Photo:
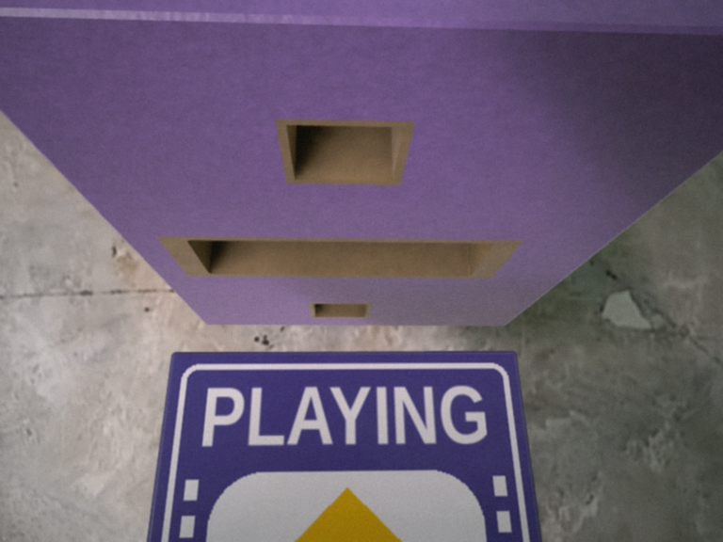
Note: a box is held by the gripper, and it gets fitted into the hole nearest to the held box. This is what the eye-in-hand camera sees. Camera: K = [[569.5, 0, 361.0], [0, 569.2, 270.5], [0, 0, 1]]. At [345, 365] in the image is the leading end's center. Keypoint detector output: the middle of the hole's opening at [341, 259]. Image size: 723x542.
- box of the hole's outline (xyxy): [186, 240, 494, 276]
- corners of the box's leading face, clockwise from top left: [170, 350], [517, 349], [490, 378], [196, 379]
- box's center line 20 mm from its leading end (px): [345, 477]
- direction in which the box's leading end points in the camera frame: [-0.02, -0.90, 0.43]
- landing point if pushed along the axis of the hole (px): [345, 241]
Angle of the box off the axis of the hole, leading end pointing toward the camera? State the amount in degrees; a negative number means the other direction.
-7
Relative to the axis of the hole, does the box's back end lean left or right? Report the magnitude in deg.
0°
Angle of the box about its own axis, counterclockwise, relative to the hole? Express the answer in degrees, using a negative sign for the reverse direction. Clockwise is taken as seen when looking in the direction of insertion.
0
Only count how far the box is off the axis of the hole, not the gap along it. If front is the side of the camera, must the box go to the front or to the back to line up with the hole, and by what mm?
To the back, 11 mm.
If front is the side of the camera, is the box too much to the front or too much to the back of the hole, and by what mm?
Too much to the front, 11 mm.
